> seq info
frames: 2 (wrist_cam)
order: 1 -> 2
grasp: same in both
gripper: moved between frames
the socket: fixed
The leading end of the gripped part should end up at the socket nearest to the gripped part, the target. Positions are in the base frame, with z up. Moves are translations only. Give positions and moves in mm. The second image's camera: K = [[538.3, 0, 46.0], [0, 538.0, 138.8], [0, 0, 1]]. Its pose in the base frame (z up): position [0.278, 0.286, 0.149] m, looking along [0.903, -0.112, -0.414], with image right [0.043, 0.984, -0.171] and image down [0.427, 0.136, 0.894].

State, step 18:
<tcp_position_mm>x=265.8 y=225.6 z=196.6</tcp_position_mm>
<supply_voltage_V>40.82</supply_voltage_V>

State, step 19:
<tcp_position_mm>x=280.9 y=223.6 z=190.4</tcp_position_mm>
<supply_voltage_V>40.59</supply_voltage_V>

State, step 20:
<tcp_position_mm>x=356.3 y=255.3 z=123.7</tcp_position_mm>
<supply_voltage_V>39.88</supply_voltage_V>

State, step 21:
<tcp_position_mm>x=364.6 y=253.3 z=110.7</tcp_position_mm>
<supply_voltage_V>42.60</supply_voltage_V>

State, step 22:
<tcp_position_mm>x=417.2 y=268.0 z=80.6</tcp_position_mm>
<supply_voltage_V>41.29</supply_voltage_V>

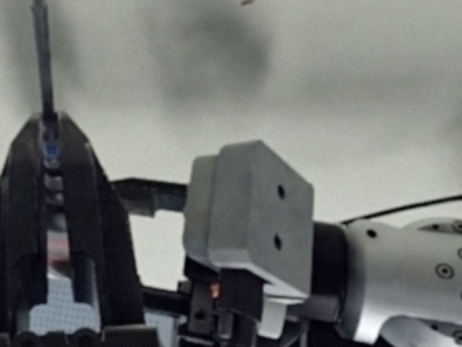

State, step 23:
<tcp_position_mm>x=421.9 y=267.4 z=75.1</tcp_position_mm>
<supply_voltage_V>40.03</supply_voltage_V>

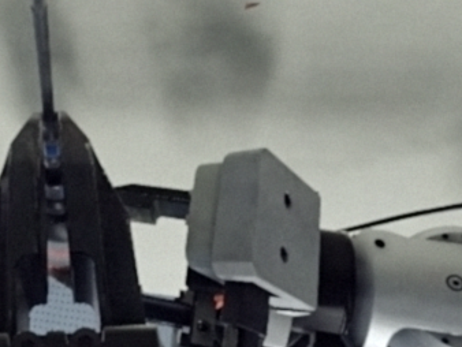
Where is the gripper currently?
x=421.9 y=267.4 z=75.1
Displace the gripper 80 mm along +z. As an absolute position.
x=421.9 y=267.4 z=155.1
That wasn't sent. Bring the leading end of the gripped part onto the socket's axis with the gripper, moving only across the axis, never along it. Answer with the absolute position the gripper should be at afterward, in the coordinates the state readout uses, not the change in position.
x=422.1 y=268.4 z=79.2
